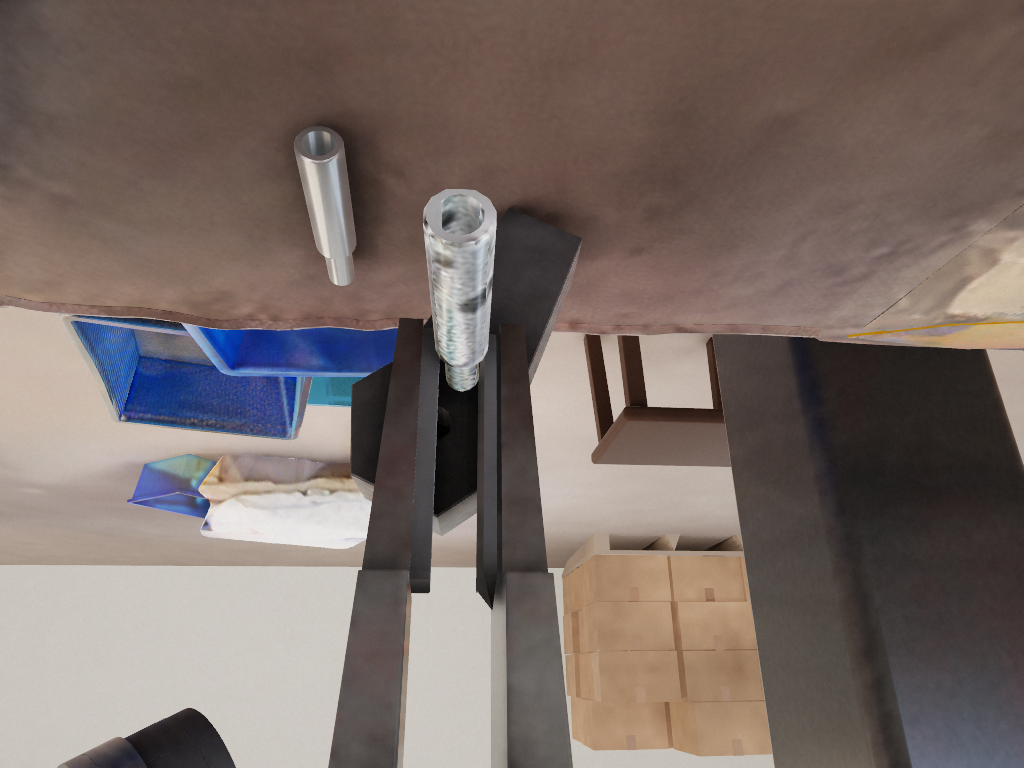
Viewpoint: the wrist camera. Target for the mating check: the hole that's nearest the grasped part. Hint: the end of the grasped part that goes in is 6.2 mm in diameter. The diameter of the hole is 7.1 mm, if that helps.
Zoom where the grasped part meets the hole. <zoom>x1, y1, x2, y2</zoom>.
<zoom>400, 270, 580, 450</zoom>
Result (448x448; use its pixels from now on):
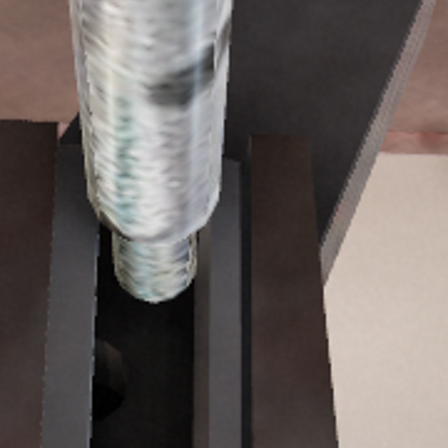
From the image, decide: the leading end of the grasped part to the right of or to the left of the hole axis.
Right
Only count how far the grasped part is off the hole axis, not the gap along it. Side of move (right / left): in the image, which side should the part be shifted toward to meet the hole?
Left
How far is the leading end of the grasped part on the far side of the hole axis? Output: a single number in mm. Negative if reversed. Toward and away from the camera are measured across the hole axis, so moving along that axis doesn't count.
6.8
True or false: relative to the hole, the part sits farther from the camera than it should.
True
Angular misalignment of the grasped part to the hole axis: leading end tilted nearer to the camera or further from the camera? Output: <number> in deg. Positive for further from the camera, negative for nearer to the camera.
1
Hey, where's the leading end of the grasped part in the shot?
[155, 266]
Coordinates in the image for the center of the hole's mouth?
[83, 379]
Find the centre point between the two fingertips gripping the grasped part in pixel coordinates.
[149, 194]
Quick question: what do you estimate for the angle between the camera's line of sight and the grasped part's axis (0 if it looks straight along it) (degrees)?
23
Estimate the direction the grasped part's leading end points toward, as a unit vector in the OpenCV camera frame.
[-0.06, 0.38, 0.92]
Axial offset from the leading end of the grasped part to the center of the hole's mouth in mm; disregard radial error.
4.4 mm
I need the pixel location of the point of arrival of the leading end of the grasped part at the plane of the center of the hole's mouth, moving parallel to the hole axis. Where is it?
[156, 289]
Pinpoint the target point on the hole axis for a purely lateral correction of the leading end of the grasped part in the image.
[79, 359]
